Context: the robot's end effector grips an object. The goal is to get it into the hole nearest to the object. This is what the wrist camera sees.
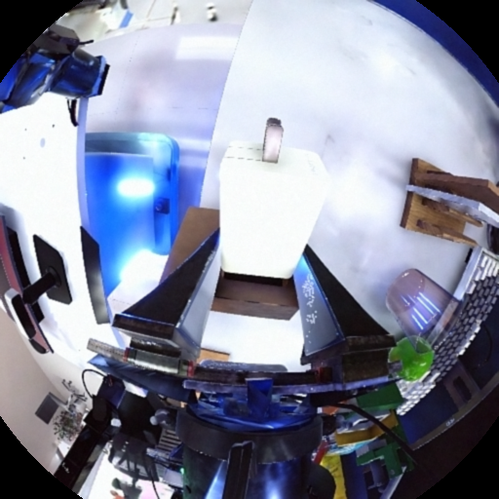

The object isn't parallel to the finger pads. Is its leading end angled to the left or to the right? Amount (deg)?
0 deg
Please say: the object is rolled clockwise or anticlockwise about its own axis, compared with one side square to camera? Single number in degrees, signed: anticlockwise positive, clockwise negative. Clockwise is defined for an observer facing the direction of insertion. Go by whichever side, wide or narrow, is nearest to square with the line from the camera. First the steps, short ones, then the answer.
Across its leading end, its midline runs from (223,250) to (291,258)
Square to the camera, that would run from (224,248) to (291,261)
So it's rolled about 6° anticlockwise
Answer: +6
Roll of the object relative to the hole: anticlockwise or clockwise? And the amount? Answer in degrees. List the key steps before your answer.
Across its leading end, its midline runs from (223,250) to (291,258)
Matched to the hole, that would run from (223,250) to (291,259)
So it's rolled about 2° anticlockwise
Answer: anticlockwise, 2 deg
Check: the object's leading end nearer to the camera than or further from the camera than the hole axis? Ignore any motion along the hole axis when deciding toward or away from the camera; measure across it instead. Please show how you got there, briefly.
Leading end at (258,254), hole at (256,262)
Gap along the axis ≈ 11.6 mm
Pushed straight in, it lands at (255,264)
Its miss has a component of 2.6 px nearer to the camera
Scale that way ≈ 1.23 px/mm
Offset = 2.6 / 1.23 = 2.1 mm
Answer: nearer
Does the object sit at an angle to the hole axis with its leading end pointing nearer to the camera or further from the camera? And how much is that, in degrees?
nearer, 5 deg
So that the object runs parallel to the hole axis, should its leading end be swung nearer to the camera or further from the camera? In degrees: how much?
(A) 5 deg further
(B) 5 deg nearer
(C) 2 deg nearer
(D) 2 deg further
A
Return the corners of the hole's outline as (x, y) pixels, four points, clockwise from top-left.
(228,239), (287,247), (287,287), (220,278)
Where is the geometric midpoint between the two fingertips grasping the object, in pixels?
(259,237)
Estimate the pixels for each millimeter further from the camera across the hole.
1.2
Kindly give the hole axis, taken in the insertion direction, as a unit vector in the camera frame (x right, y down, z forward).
[-0.09, 0.59, 0.80]
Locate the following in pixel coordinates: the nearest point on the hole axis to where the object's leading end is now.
(258,252)
